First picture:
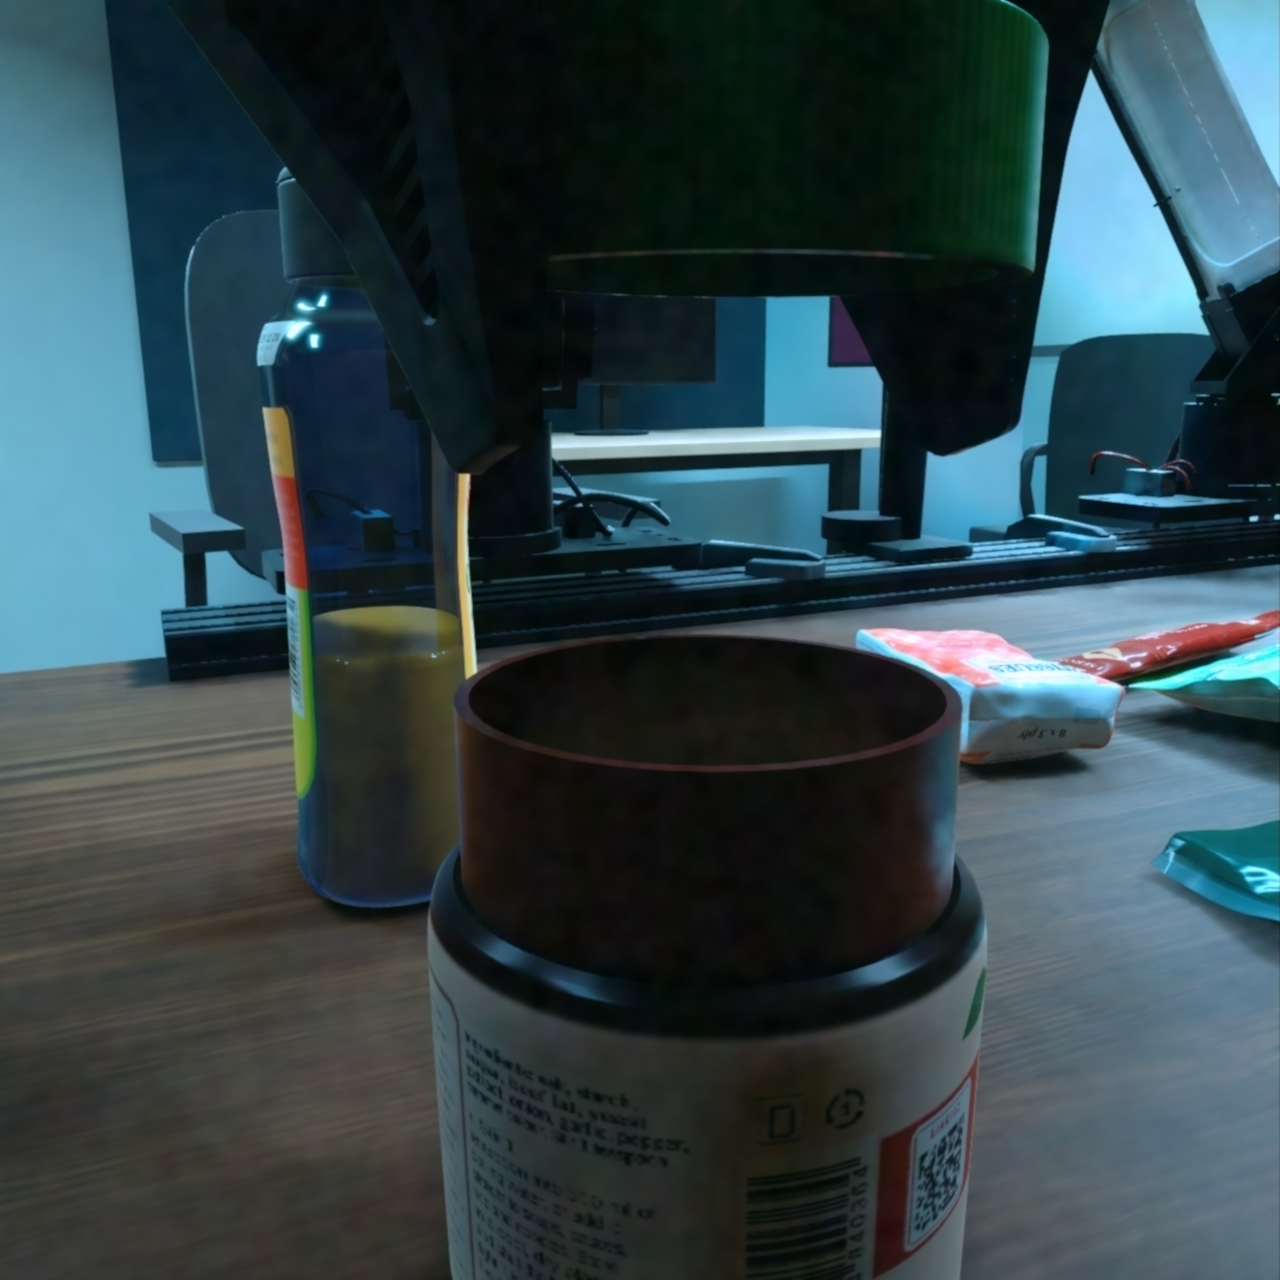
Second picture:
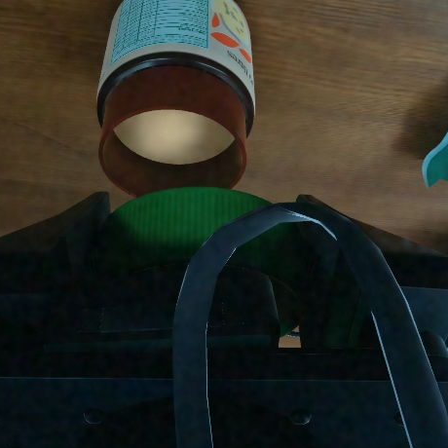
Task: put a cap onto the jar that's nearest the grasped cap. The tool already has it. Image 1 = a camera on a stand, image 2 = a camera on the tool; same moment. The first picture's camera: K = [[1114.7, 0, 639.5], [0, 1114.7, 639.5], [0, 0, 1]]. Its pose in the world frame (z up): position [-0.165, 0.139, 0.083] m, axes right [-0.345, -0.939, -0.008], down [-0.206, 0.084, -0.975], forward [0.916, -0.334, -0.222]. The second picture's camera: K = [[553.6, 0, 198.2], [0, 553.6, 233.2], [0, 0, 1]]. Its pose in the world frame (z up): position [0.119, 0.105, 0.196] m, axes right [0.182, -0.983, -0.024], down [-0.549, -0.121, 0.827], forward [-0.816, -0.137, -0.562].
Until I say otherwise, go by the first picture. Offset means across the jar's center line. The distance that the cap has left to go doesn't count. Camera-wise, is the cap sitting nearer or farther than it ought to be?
farther

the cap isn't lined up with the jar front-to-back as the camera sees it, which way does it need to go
forward, toward the camera

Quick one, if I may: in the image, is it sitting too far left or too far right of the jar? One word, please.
right

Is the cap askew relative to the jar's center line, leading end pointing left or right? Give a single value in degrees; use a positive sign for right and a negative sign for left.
-1

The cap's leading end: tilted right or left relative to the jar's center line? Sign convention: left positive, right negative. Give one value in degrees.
1

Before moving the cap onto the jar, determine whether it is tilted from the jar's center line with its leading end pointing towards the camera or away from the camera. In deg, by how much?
0°
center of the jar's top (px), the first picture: (704, 687)
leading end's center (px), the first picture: (741, 279)
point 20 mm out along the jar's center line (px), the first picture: (704, 519)
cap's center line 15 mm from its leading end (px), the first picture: (744, 148)
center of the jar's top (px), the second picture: (172, 161)
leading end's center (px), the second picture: (200, 248)
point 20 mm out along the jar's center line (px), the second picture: (169, 201)
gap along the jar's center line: 48 mm
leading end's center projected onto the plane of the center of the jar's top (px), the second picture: (202, 144)
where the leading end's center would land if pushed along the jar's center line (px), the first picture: (737, 657)

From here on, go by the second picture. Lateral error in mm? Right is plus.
12 mm

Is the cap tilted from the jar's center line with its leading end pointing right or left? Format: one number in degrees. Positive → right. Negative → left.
-1
